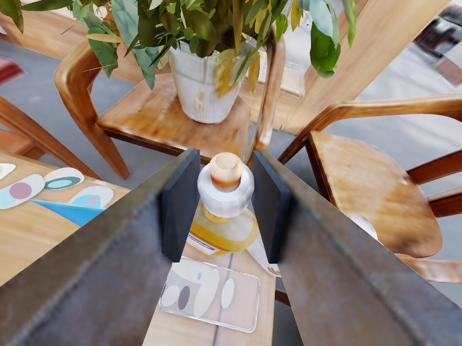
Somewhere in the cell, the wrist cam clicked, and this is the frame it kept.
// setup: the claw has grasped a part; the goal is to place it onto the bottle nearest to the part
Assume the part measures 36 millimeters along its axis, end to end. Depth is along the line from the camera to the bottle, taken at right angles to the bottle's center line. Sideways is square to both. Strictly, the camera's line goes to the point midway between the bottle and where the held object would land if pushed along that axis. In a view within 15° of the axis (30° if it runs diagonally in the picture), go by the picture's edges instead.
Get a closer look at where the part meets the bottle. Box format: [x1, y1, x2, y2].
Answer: [160, 150, 270, 260]
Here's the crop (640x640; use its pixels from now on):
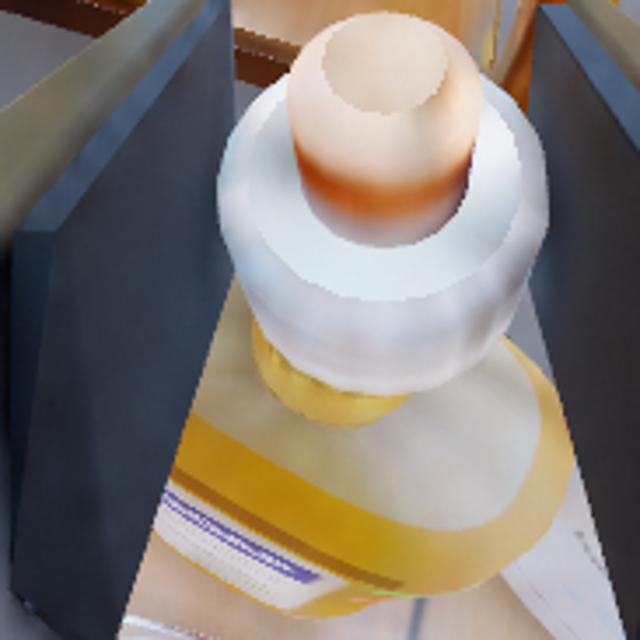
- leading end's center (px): (385, 253)
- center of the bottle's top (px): (360, 295)
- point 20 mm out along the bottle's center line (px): (389, 231)
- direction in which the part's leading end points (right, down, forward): [-0.03, 0.51, 0.86]
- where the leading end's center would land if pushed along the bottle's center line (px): (364, 297)
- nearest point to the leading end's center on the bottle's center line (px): (380, 250)
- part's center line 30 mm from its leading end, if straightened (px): (450, 114)
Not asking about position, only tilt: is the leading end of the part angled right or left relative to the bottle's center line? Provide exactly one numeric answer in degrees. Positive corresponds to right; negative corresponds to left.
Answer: +10
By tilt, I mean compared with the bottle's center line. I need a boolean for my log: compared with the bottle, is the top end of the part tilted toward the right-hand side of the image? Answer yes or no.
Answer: no
